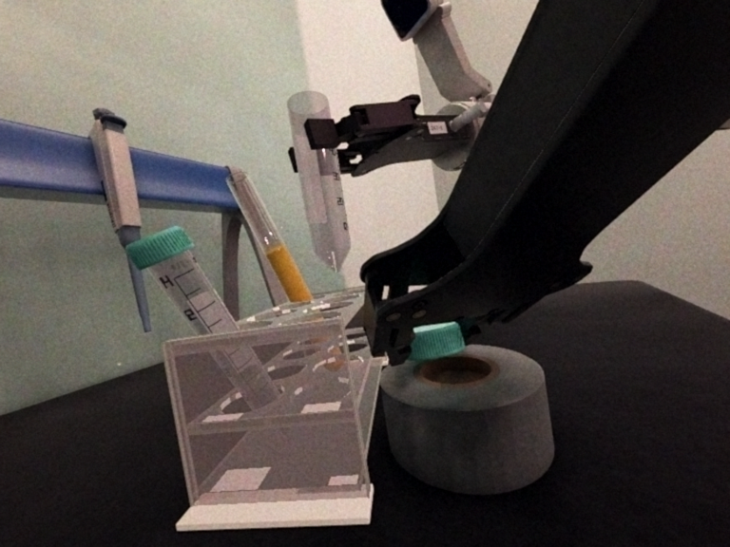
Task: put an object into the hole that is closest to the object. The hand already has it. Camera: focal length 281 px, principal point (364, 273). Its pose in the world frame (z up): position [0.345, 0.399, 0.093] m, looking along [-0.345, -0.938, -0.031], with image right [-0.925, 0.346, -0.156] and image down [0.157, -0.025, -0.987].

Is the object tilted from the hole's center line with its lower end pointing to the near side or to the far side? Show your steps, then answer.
If it were straight, the object would be seen about 71° from end-on
It's seen about 80° from end-on
Its upper end leans 80 - 71 = 9° to the far side, so its lower end points to the near side
=> near side
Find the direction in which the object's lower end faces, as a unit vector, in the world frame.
[0.01, 0.18, -0.98]
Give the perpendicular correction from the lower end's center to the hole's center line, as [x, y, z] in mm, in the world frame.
[-2.6, 13.4, 0.0]
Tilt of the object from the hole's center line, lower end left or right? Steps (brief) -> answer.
Lower end at (433, 352)
10 mm back along its center line: (429, 334)
If it were straight, that would be at (430, 334)
The difference has a component of 1.6 px left
At about 1.84 px/mm, that's 1.6 / 1.84 = 0.9 mm
Its upper end leans asin(0.9 / 10) = 5° that way, so its lower end points right
=> right
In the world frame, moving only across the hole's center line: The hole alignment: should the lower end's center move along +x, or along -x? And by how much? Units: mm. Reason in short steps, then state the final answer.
Move right ≈ 9.5 mm, along [-0.84, 0.55, 0.00]
Move to the far side ≈ -9.8 mm, along [-0.55, -0.84, 0.00]
x: 9.5 × -0.84 + -9.8 × -0.55 = -2.6 mm
=> -x, 2.6 mm
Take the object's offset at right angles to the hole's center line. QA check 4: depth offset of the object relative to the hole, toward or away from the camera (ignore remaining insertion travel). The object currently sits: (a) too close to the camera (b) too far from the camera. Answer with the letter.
b
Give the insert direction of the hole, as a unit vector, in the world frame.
[0.00, 0.00, -1.00]
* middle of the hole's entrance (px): (454, 368)
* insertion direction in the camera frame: [0.16, 0.99, 0.03]
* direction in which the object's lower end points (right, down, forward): [0.20, 0.97, -0.14]
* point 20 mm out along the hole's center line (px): (448, 330)
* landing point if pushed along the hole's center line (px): (435, 362)
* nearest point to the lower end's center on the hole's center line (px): (452, 357)
